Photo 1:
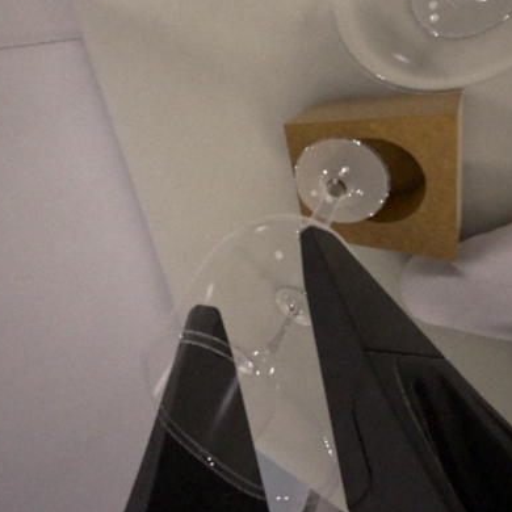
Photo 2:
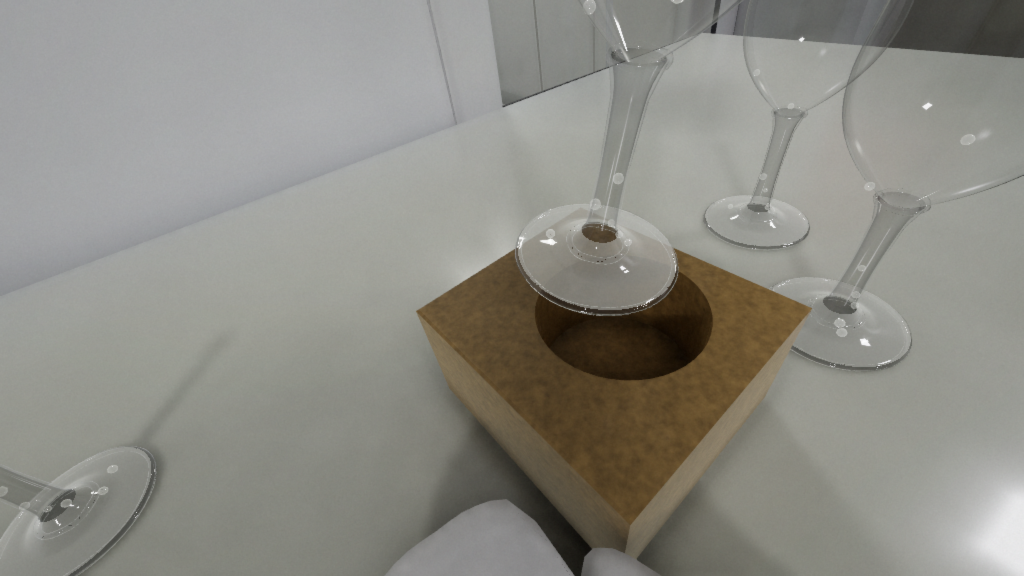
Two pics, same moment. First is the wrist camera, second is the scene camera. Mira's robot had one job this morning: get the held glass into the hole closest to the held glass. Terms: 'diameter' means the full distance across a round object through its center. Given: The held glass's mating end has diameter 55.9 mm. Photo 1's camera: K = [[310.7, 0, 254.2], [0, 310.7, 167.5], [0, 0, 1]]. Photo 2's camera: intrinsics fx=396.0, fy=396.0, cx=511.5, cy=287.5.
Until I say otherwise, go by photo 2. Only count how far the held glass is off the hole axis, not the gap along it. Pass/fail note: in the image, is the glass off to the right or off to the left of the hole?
Off to the left
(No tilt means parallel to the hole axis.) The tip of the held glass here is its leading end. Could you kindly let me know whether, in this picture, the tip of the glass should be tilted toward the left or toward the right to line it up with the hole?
The tip should be tilted toward the right.
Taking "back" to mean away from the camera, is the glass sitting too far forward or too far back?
too far back
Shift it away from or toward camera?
Toward
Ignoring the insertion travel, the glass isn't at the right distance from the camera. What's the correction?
Bring it closer to the camera.
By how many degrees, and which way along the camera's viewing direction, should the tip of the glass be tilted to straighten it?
3° toward the camera
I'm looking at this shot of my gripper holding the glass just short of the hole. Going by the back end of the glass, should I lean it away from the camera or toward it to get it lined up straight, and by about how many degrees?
Away from the camera, 3°
